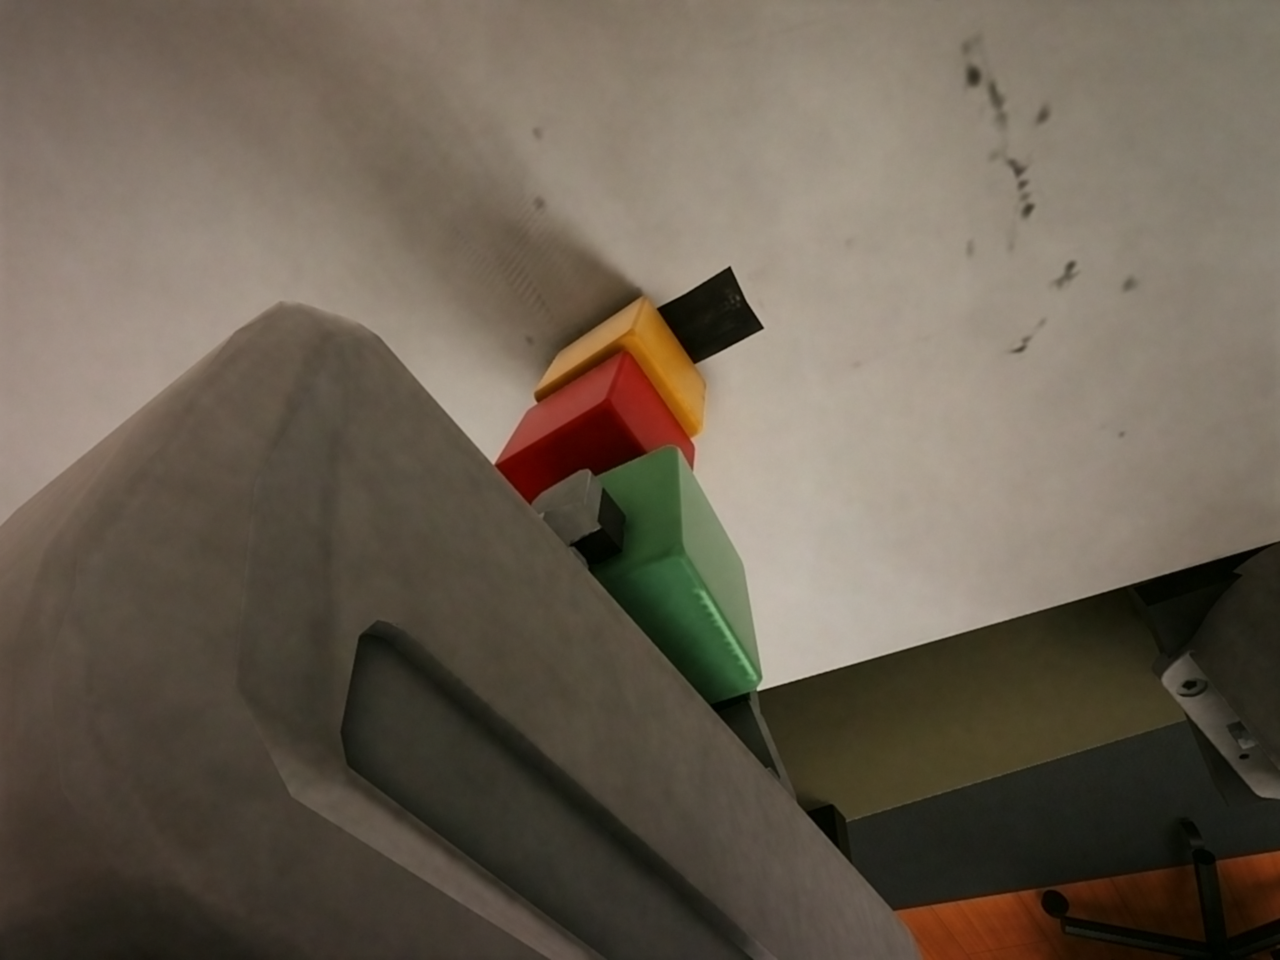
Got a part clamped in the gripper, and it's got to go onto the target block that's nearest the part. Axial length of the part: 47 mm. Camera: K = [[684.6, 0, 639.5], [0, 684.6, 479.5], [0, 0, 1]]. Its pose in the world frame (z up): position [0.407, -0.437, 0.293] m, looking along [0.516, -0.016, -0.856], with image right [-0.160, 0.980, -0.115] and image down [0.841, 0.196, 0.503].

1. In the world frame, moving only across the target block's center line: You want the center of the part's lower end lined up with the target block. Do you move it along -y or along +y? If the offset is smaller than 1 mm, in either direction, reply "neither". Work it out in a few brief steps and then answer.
Move right ≈ -17.5 mm, along [0.08, 1.00, 0.00]
Move to the far side ≈ 3.7 mm, along [1.00, -0.08, 0.00]
y: -17.5 × 1.0 + 3.7 × -0.08 = -17.8 mm
Answer: -y
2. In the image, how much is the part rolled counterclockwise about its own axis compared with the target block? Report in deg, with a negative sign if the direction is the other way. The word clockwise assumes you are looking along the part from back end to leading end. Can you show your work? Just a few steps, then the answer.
Across its leading end, its midline runs from [568, 563] to [712, 504]
Matched to the target block, that would run from [573, 570] to [707, 497]
So it's rolled about 7° clockwise
Answer: -7
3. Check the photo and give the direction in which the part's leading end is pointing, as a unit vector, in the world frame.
[-0.01, -0.09, -1.00]
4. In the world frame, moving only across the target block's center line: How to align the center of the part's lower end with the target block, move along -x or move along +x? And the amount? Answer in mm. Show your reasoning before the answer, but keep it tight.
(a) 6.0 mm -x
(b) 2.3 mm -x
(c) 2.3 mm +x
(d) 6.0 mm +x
Move right ≈ -17.5 mm, along [0.08, 1.00, 0.00]
Move to the far side ≈ 3.7 mm, along [1.00, -0.08, 0.00]
x: -17.5 × 0.08 + 3.7 × 1.0 = 2.3 mm
Answer: c
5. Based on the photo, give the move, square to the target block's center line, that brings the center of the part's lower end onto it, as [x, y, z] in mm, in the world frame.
[2.2, -17.8, 0.0]
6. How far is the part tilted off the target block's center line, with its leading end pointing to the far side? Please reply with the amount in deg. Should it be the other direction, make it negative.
0
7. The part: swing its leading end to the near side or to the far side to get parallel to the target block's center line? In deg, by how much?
0 degrees
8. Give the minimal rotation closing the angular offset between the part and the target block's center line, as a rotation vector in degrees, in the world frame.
[5, 0, 0]
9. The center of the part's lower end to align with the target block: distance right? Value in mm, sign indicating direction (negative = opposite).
-17.5
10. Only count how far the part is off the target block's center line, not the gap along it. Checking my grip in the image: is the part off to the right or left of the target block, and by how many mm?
Right, 17.5 mm
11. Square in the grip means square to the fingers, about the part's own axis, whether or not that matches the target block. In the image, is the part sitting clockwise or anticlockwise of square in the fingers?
clockwise
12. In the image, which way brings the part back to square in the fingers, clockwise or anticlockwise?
anticlockwise
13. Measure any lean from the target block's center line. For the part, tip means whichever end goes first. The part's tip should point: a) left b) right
b
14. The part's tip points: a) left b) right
a
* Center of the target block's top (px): [589, 493]
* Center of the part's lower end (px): [637, 535]
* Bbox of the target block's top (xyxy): [487, 399, 691, 573]
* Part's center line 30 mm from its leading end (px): [634, 605]
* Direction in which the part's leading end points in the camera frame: [0.02, -0.53, 0.85]
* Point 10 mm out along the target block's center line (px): [583, 510]
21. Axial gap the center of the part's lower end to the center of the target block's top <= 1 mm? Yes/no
No
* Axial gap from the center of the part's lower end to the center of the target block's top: 20.1 mm
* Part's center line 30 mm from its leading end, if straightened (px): [624, 603]
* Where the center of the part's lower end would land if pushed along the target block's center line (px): [645, 498]
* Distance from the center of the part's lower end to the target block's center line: 17.9 mm
